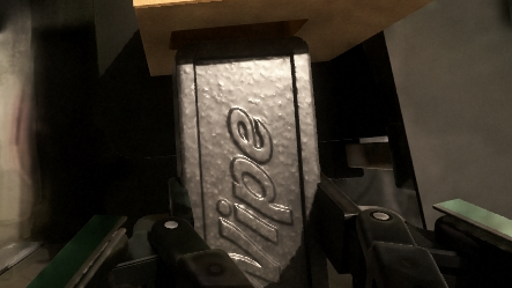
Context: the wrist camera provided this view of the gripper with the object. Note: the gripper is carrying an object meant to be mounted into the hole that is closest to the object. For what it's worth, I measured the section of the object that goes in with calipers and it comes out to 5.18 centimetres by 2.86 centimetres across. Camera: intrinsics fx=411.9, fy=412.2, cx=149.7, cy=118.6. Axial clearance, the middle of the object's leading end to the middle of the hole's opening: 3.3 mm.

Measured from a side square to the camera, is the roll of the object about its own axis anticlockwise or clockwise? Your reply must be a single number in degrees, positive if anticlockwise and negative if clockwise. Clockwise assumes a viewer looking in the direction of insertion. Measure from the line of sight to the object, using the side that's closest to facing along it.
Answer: -10

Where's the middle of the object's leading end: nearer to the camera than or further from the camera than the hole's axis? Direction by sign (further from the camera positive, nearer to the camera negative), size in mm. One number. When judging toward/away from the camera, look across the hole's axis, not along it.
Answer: 2.4

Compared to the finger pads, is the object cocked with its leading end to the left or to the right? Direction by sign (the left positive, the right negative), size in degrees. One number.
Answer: 0

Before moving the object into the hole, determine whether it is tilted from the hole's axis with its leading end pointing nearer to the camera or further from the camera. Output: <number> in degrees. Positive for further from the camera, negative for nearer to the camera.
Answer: 1

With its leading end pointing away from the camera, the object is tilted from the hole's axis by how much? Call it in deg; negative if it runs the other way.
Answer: 1
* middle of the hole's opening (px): [233, 35]
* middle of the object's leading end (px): [234, 45]
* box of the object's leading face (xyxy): [177, 31, 302, 56]
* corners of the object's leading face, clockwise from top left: [179, 38], [302, 31], [281, 50], [177, 56]
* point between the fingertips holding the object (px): [243, 192]
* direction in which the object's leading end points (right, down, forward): [-0.05, -0.99, 0.10]
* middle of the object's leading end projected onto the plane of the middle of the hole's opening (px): [233, 37]
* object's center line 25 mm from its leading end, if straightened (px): [240, 106]
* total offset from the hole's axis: 2.4 mm
